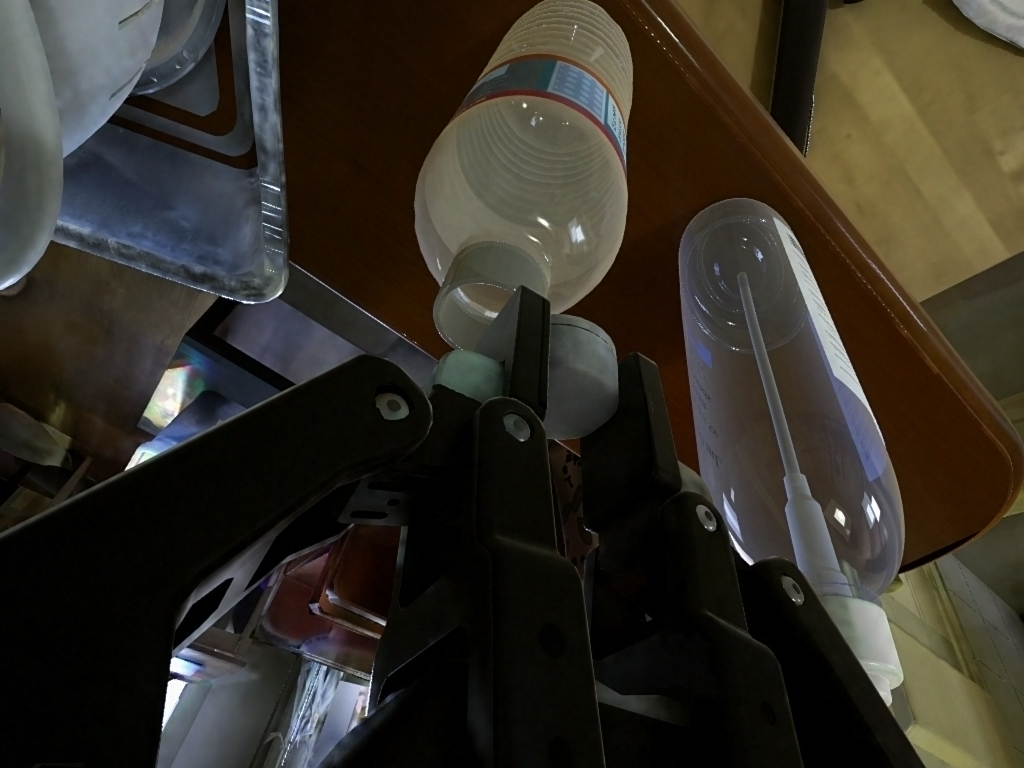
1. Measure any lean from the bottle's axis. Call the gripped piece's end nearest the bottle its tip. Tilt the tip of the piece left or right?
Right

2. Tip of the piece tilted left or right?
Left

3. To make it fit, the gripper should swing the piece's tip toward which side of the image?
Right

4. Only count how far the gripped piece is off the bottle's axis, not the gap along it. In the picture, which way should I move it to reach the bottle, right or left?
left

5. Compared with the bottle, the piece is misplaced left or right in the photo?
Right

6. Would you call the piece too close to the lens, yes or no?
No

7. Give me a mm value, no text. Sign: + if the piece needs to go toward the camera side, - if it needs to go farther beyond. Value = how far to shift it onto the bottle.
2

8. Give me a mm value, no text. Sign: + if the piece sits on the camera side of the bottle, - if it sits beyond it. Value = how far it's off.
-2
